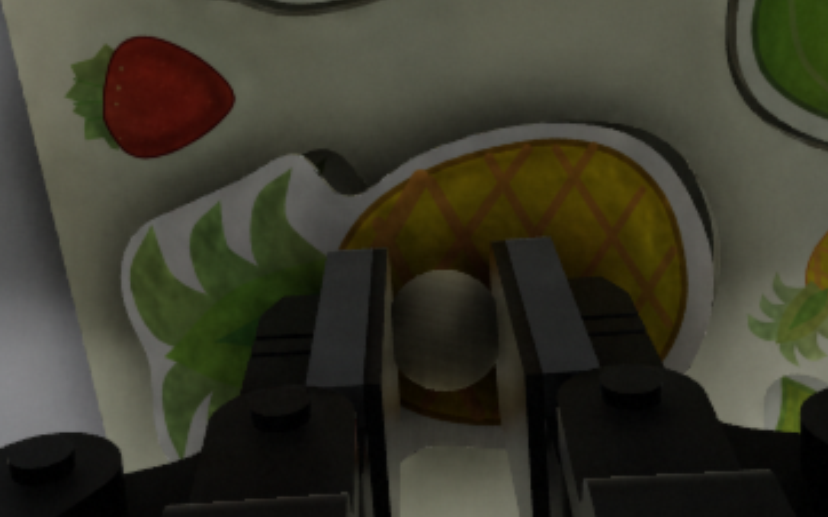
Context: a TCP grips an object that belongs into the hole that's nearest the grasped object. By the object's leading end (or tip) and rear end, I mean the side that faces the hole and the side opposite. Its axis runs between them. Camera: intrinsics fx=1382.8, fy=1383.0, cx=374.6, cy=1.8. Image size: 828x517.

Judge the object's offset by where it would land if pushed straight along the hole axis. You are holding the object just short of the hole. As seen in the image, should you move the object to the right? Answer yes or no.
Yes
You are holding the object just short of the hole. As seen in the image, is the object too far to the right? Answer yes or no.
No
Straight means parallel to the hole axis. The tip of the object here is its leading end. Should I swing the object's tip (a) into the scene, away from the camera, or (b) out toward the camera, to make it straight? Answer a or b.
b
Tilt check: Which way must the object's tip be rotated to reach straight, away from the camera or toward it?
The tip must be rotated 16° toward the camera.
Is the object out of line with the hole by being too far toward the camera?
Yes
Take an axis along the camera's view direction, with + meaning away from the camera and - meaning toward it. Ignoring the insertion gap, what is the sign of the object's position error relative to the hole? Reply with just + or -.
-
